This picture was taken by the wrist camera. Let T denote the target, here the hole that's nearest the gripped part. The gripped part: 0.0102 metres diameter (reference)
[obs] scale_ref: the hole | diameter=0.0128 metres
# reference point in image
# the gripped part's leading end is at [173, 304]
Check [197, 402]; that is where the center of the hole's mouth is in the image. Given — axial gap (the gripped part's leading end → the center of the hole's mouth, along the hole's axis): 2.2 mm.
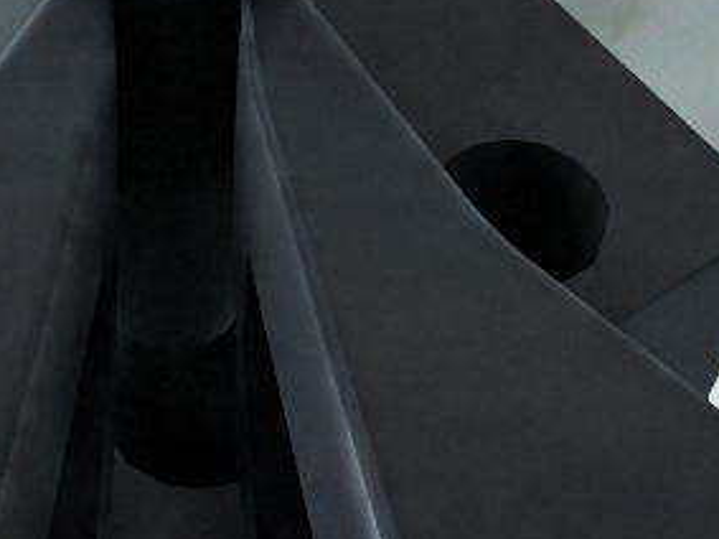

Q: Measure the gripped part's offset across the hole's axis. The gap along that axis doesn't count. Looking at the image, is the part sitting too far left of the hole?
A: Yes
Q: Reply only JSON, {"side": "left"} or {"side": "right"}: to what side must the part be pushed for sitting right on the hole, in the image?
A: {"side": "right"}
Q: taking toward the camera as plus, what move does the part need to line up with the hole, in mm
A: +6 mm
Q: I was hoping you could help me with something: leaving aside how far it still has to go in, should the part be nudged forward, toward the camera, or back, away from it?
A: forward
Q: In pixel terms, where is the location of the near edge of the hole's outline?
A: [197, 489]
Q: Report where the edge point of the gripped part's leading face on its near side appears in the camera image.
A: [172, 360]
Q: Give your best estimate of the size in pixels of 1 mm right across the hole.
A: 15.1
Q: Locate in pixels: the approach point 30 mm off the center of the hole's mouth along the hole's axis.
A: [202, 118]
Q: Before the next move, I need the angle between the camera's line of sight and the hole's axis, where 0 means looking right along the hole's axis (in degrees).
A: 30°
